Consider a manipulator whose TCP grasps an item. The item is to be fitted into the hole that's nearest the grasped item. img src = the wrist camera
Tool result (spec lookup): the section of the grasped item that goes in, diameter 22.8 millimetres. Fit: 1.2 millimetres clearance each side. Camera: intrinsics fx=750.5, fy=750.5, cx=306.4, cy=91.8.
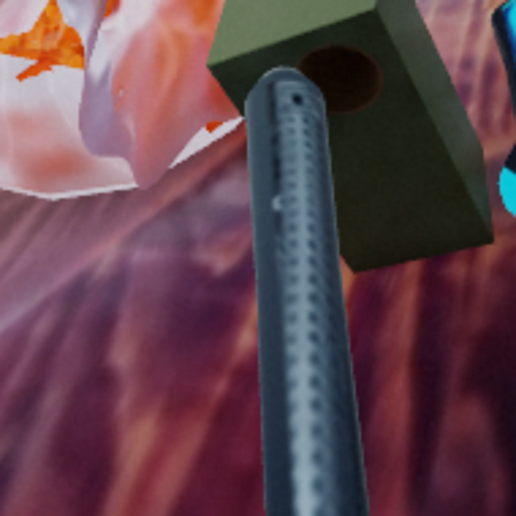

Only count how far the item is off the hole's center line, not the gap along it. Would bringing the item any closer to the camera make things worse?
No
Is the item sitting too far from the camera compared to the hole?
Yes
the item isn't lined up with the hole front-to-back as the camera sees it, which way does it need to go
forward, toward the camera
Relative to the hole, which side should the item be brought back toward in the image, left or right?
Right
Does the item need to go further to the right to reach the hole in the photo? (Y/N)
Y
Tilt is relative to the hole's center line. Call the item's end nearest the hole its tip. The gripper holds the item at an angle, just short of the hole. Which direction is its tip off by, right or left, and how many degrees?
Left, 7 degrees
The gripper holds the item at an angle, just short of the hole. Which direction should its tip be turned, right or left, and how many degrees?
Right, 7 degrees
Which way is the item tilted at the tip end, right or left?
Left
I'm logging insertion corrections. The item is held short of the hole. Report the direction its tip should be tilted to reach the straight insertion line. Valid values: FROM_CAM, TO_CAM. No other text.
TO_CAM
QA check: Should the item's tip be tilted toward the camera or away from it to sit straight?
The tip should be tilted 4° toward the camera.
